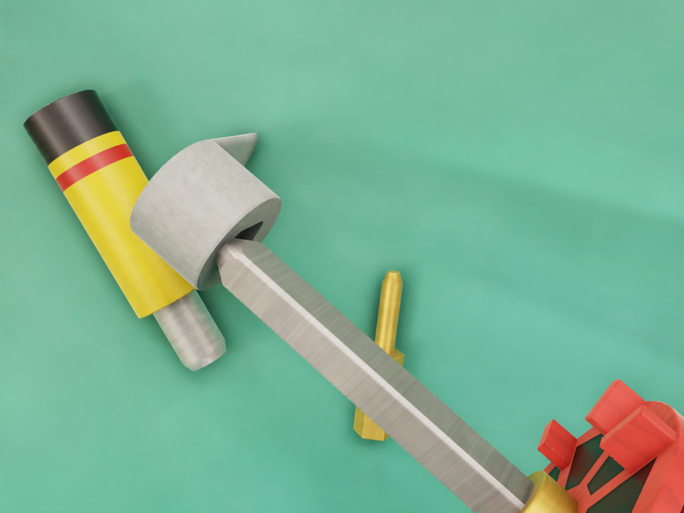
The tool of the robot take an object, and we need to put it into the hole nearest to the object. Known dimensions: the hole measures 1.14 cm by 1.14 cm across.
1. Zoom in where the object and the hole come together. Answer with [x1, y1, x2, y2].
[140, 150, 370, 380]
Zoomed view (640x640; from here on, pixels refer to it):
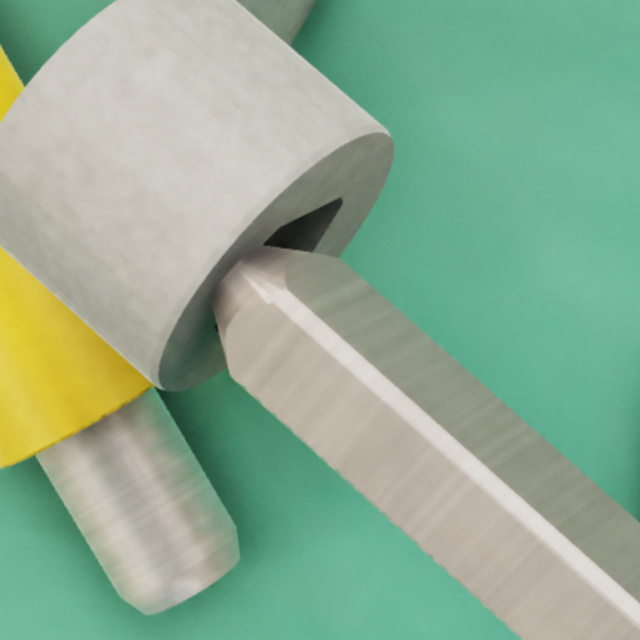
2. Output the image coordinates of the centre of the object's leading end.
[240, 276]
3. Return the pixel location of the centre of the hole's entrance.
[279, 263]
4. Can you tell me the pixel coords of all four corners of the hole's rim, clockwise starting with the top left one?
[271, 231], [349, 192], [287, 293], [208, 336]
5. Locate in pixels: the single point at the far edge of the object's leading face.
[250, 285]
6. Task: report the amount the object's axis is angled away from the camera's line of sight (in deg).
74 deg
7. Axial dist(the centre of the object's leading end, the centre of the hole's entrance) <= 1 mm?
yes
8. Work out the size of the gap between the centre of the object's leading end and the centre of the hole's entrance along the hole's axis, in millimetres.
0.5 mm
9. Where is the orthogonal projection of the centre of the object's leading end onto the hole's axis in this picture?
[284, 267]
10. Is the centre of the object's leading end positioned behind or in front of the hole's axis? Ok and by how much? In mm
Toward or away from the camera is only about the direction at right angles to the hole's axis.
in front, 7.7 mm
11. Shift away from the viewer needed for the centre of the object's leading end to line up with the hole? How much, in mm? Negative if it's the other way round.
7.7
